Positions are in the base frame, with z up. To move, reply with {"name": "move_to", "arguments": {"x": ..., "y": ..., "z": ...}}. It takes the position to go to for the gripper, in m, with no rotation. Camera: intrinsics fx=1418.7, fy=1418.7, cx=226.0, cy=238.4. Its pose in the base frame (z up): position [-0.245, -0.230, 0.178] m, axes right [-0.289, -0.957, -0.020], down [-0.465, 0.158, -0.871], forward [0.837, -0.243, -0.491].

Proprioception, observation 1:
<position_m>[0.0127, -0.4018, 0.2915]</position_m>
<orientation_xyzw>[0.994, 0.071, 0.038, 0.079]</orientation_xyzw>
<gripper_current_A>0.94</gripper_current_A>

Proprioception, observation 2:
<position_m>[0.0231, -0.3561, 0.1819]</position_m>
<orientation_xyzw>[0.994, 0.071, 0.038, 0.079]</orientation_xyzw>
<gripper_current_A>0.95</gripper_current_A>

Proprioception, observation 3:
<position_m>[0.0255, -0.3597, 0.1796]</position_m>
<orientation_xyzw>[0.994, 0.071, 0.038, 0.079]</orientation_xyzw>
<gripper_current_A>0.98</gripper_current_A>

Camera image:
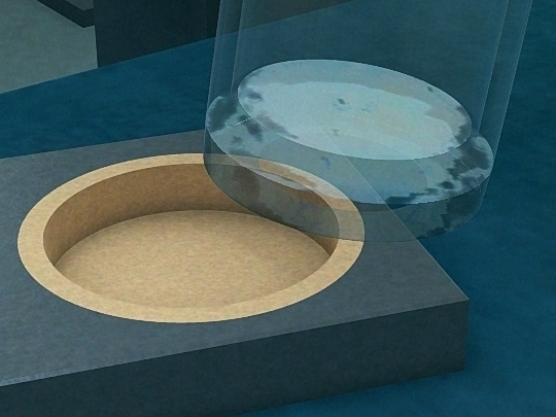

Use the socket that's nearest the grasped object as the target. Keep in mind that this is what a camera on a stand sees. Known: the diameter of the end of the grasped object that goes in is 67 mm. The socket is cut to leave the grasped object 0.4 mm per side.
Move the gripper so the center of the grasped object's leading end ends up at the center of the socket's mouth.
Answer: {"name": "move_to", "arguments": {"x": 0.0229, "y": -0.3219, "z": 0.1726}}

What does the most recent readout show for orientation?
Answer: [0.994, 0.071, 0.038, 0.079]

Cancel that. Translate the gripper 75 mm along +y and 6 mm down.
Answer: {"name": "move_to", "arguments": {"x": 0.0255, "y": -0.2847, "z": 0.1736}}

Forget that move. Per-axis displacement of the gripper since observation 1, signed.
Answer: [0.0128, 0.0421, -0.1119]
